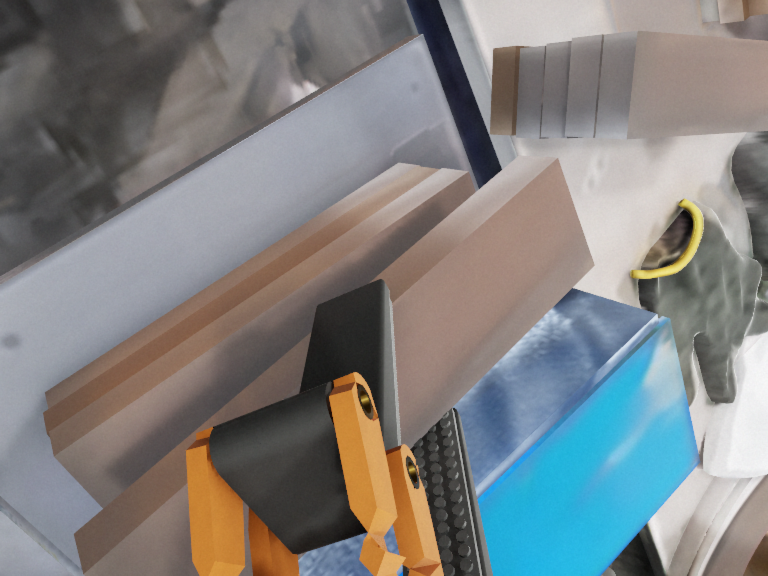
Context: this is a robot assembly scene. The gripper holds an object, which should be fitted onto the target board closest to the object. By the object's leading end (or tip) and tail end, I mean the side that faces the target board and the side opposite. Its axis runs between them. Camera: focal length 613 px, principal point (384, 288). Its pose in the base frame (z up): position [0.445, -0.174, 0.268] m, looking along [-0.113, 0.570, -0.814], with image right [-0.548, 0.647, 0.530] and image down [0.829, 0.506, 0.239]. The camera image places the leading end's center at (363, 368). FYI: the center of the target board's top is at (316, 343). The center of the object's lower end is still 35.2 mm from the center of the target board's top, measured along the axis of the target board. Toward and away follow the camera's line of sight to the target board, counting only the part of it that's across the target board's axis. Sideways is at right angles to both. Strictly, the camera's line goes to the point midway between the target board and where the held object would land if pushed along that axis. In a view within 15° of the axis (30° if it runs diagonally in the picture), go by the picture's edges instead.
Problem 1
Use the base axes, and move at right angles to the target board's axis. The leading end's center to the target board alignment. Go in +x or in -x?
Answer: +x

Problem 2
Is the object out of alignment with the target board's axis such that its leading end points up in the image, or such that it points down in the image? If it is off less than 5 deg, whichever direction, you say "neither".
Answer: neither

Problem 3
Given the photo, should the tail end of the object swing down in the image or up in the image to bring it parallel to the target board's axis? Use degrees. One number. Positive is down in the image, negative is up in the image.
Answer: 1

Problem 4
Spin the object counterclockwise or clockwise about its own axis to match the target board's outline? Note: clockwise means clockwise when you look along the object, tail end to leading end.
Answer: clockwise

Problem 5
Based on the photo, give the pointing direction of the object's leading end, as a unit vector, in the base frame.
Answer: [0.02, 0.00, -1.00]

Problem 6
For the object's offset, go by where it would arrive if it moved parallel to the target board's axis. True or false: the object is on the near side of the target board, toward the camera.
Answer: True

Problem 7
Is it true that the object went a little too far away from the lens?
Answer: No

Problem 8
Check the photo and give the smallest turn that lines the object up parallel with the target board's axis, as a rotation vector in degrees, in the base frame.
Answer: [0, 1, 0]

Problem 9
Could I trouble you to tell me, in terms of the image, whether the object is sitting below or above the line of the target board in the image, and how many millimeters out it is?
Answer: Above, 2.1 mm

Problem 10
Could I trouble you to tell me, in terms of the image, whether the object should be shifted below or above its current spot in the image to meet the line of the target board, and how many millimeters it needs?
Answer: Below, 2.1 mm

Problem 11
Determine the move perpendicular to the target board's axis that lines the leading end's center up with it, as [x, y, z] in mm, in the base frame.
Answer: [2.1, 2.7, 0.0]
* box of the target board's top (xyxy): [51, 170, 501, 546]
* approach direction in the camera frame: [-0.53, -0.24, 0.81]
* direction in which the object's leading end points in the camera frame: [-0.54, -0.22, 0.81]
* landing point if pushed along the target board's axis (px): (314, 334)
